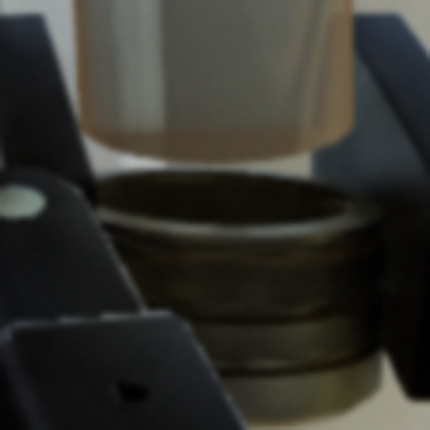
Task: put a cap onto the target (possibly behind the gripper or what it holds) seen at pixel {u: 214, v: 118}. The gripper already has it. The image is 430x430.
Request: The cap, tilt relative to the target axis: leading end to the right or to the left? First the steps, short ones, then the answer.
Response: Leading end at [214, 196]
10 mm back along its center line: [212, 302]
If it were straight, that would be at [217, 296]
The difference has a component of 5.2 px to the left
At about 10.85 px/mm, that's 5.2 / 10.85 = 0.5 mm
Its rear end leans asin(0.5 / 10) = 3° that way, so its leading end points to the right
Answer: right
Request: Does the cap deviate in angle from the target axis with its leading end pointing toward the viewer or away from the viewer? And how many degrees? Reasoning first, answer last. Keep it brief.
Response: Leading end at [214, 196]
10 mm back along its center line: [212, 302]
If it were straight, that would be at [217, 296]
The difference has a component of 7.0 px toward the viewer
At about 4.46 px/mm, that's 7.0 / 4.46 = 1.6 mm
Its rear end leans asin(1.6 / 10) = 9° that way, so its leading end points away from the viewer
Answer: 9° away
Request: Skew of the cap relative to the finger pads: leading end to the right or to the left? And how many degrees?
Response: 0°
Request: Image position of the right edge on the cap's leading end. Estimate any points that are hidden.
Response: [387, 203]
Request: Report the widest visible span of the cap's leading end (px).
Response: 339
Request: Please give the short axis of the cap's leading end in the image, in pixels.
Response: 68
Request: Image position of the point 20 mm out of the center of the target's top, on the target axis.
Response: [219, 320]
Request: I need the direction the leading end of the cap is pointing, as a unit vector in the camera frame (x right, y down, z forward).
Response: [0.01, -1.00, -0.07]
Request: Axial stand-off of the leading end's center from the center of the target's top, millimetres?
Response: 7.3 mm
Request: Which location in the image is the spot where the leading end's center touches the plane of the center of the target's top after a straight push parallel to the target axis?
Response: [212, 120]
